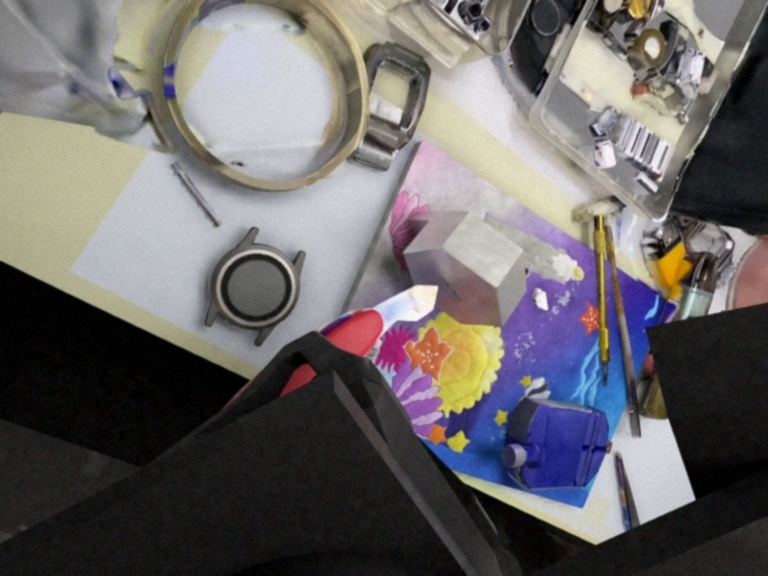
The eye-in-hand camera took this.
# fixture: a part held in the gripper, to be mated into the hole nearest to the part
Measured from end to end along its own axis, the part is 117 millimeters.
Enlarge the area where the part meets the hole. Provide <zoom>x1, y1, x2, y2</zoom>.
<zoom>350, 220, 530, 400</zoom>
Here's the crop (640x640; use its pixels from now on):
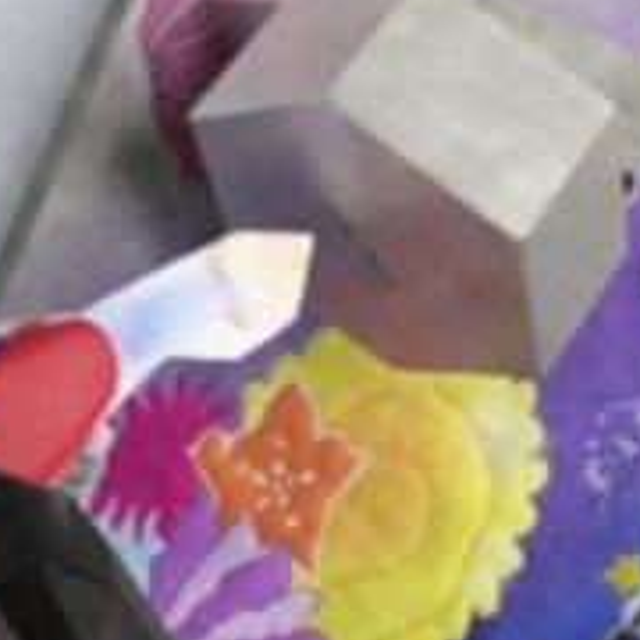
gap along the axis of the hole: 4.0 mm
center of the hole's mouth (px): (361, 247)

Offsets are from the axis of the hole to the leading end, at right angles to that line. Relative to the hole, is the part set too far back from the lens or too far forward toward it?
Too far forward toward the lens, 2.4 mm.

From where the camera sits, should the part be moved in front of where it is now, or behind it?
behind
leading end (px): (312, 235)
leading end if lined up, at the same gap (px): (344, 271)

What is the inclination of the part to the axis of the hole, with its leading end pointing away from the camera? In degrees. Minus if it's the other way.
2
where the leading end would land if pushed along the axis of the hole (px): (330, 212)

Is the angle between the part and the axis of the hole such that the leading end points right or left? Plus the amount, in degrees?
13 degrees right

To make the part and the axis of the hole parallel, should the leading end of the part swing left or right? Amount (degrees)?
13 degrees left
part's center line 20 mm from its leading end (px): (193, 328)
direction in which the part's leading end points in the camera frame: [0.74, -0.54, 0.39]
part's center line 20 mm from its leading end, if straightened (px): (219, 356)
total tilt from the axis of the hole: 13 degrees
